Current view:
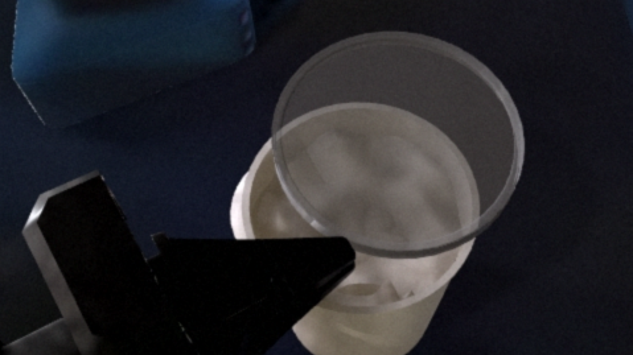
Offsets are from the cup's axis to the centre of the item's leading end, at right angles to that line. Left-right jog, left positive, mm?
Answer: 15.2 mm
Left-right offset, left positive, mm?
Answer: -15.2 mm
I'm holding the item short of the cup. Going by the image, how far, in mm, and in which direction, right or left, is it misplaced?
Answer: 15.2 mm, right
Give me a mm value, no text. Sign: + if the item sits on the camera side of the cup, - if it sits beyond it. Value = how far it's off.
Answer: -22.5
